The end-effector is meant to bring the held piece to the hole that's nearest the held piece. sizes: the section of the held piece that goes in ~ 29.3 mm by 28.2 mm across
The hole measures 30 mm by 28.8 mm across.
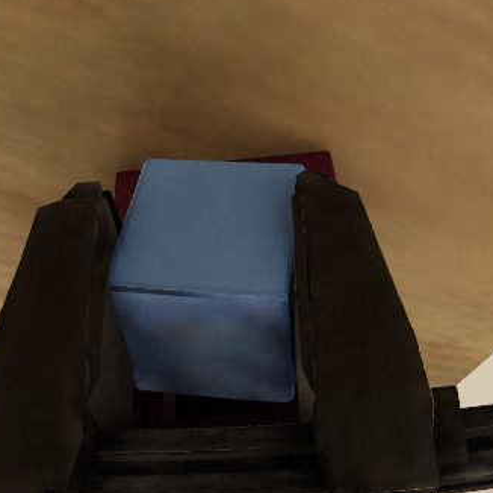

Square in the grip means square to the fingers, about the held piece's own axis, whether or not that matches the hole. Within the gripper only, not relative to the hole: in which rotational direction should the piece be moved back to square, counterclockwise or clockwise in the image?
Counterclockwise

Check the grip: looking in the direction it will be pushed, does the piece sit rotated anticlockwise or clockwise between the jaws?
It sits rotated clockwise between the jaws.

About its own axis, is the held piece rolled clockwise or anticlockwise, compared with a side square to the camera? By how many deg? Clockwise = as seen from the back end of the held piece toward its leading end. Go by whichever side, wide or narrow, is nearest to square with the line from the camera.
17° clockwise

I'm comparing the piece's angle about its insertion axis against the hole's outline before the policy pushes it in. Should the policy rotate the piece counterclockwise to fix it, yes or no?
Yes.

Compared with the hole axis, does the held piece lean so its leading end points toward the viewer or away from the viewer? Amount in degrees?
1° away

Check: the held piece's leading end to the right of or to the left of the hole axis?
left

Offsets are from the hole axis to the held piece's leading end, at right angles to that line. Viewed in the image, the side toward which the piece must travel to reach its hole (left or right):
Right
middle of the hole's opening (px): (240, 346)
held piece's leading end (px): (225, 332)
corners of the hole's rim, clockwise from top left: (164, 293), (308, 279), (327, 405), (163, 420)
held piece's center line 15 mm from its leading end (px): (216, 280)
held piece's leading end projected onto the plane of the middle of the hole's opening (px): (227, 343)
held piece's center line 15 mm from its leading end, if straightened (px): (217, 279)
